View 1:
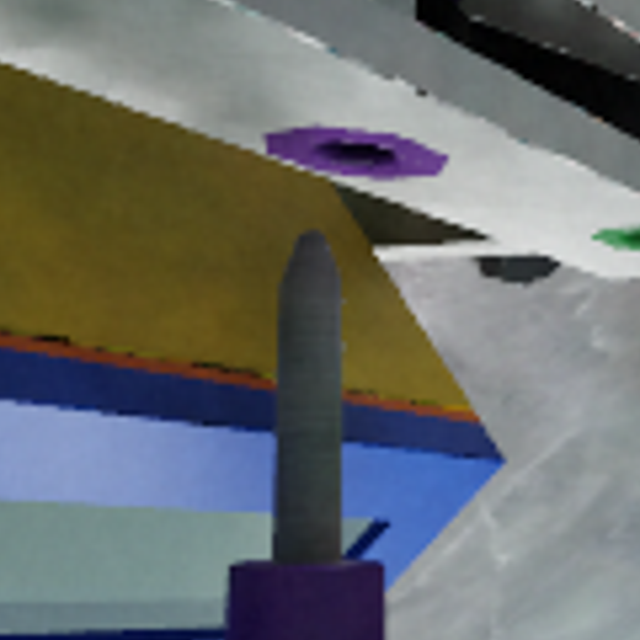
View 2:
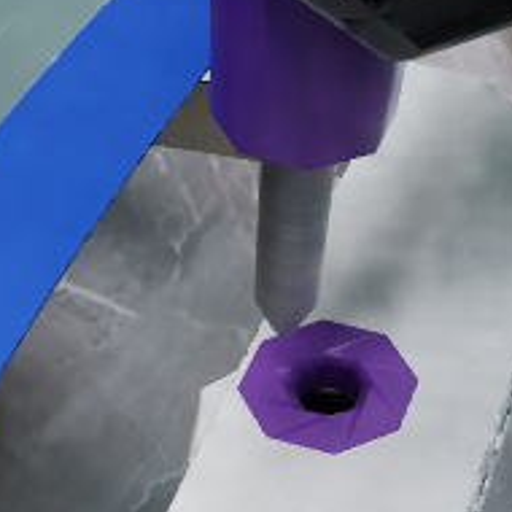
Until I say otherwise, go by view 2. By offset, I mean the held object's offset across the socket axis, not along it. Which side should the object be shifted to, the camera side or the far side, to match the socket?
The camera side, 2 mm.

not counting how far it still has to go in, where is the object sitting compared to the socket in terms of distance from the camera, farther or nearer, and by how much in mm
farther, 2 mm

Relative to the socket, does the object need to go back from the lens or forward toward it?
Forward toward the lens, 2 mm.

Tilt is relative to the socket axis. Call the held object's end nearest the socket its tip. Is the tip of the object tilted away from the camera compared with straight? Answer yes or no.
yes

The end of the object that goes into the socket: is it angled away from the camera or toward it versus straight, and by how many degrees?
Away from the camera, 5.3°

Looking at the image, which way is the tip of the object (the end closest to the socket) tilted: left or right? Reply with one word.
left

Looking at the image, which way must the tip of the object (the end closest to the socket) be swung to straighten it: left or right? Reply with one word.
right

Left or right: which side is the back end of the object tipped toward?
Right

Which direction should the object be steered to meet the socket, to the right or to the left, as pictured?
It should be steered to the right.

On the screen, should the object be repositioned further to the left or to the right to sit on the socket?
It should be repositioned further to the right.

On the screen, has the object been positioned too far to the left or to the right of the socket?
It has been positioned too far to the left.
